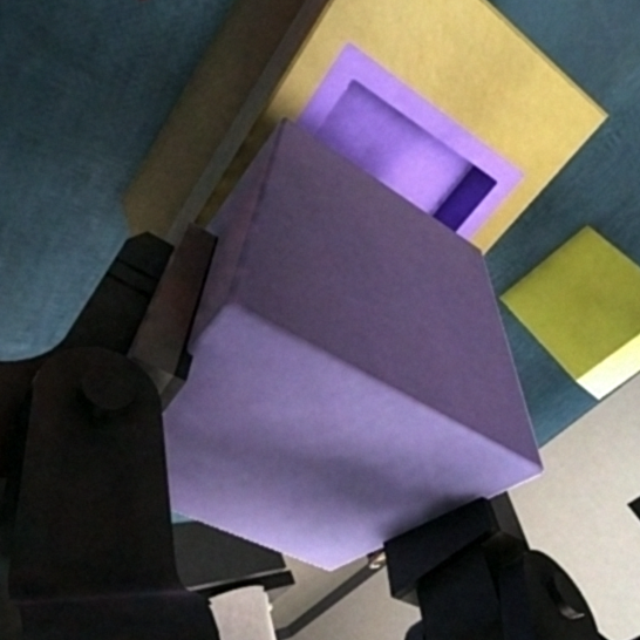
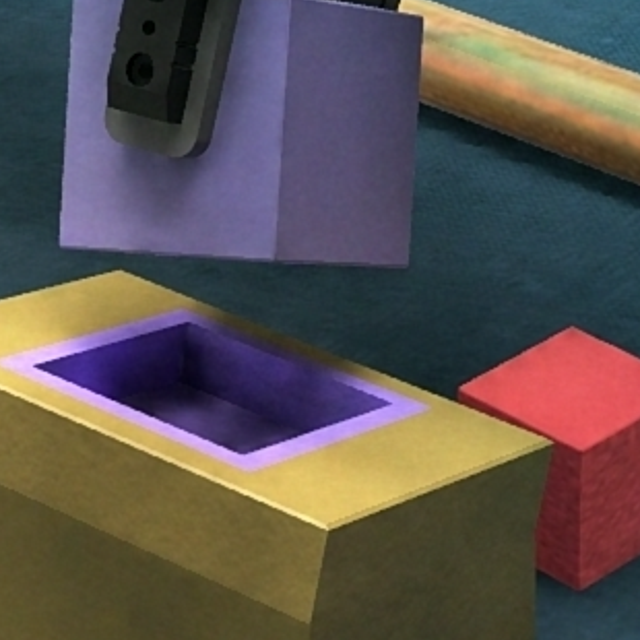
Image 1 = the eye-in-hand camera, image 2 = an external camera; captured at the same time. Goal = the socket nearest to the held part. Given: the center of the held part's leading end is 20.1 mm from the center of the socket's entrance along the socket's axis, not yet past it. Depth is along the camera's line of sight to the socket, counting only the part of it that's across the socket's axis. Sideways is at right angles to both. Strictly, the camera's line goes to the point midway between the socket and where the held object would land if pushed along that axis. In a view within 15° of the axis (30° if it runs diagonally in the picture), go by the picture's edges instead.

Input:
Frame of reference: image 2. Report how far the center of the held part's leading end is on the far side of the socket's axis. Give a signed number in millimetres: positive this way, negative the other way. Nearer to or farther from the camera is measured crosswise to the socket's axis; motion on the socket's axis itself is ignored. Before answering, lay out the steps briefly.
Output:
Image 2: leading end at (234, 258), socket at (214, 384)
Image 1: leading end at (317, 264), socket at (369, 216)
Let g be the gap along the axis, d the offset away from image 2's camera, and s the offset to the right in image 2
s ≈ -0.3 mm
In image 2 it looks 25.2 mm out along the axis: 0.94 g + 0.34 d = 25.2
In image 1 it looks -15.5 mm across the axis (right is positive): -0.83 d + 0.56 s = -15.5
Solving: g = 20.1 mm, d = 18.5 mm
Final answer: +18.5
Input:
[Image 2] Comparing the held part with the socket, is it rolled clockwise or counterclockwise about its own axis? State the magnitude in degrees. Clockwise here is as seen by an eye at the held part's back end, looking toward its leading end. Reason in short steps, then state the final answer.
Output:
Across its leading end, its midline runs from (131, 251) to (343, 265)
Matched to the socket, that would run from (132, 251) to (342, 265)
So it's rolled about 1° counterclockwise
Final answer: counterclockwise, 1°
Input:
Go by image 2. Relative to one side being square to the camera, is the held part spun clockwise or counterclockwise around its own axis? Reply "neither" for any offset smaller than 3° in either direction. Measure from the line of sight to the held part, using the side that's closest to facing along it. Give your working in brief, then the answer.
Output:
Across its leading end, its midline runs from (131, 251) to (343, 265)
Square to the camera, that would run from (108, 250) to (362, 266)
So it's rolled about 33° clockwise
Final answer: clockwise
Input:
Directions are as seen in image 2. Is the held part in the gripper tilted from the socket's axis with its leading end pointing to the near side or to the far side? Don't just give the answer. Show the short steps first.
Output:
If it were straight, the held part would be seen about 73° from end-on
It's seen about 89° from end-on
Its back end leans 89 - 73 = 16° to the far side, so its leading end points to the near side
Final answer: near side
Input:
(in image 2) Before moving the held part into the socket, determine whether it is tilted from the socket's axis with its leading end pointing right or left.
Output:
right
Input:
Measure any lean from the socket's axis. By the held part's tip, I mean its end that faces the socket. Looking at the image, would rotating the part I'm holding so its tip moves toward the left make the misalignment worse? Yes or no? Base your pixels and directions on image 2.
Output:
No
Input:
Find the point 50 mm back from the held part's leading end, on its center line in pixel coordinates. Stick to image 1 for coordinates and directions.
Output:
(293, 475)
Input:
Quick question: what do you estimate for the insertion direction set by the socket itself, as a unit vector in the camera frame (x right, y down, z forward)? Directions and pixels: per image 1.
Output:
[-0.19, -0.53, 0.82]
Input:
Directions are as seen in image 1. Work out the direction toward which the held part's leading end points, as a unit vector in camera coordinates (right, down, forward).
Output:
[0.10, -0.63, 0.77]
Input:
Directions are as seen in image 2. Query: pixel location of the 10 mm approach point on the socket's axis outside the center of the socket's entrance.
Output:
(222, 336)
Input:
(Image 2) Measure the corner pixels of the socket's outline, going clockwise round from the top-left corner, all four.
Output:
(30, 365), (188, 321), (394, 403), (242, 455)
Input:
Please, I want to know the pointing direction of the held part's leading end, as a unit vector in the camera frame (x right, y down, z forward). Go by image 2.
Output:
[-0.06, 1.00, 0.05]
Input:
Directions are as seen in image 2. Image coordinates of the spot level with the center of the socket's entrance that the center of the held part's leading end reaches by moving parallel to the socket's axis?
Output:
(218, 353)
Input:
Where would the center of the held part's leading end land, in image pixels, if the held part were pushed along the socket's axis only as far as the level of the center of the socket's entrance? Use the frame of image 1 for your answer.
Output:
(300, 222)
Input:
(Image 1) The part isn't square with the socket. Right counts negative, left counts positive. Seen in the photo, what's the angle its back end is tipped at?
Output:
18°
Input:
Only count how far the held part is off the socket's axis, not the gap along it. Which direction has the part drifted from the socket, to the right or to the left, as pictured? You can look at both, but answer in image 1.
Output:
It has drifted to the left.
